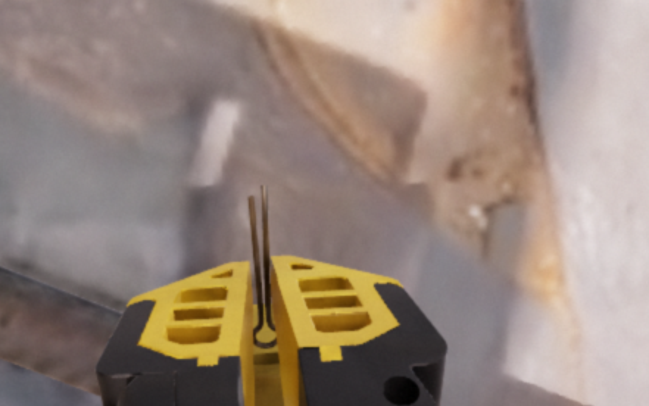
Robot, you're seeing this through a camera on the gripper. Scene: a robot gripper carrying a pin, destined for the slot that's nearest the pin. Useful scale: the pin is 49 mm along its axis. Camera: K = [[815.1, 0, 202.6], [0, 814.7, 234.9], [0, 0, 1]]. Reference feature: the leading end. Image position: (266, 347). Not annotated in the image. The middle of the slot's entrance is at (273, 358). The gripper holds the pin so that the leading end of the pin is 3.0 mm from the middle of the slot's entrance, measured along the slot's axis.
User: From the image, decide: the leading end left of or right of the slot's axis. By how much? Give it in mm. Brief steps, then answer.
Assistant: Leading end at (266, 347), slot at (273, 358)
Gap along the axis ≈ 3.0 mm
Pushed straight in, it lands at (267, 357)
Its miss has a component of 6.6 px left
Scale that way ≈ 3.78 px/mm
Offset = 6.6 / 3.78 = 1.7 mm
=> Left, 1.7 mm
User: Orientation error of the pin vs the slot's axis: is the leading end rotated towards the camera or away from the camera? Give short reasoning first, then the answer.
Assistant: If it were straight, the pin would be seen about 58° from end-on
It's seen about 49° from end-on
Its tail end leans 58 - 49 = 9° towards the camera, so its leading end points away from the camera
=> Away
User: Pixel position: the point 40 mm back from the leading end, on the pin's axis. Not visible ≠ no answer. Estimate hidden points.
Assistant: (258, 219)
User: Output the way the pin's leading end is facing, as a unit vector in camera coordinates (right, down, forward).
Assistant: [0.09, 0.84, 0.54]
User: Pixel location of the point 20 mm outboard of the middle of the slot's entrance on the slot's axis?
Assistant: (270, 291)
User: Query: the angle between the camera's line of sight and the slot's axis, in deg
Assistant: 57 degrees
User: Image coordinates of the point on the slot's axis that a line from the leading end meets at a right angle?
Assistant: (273, 348)
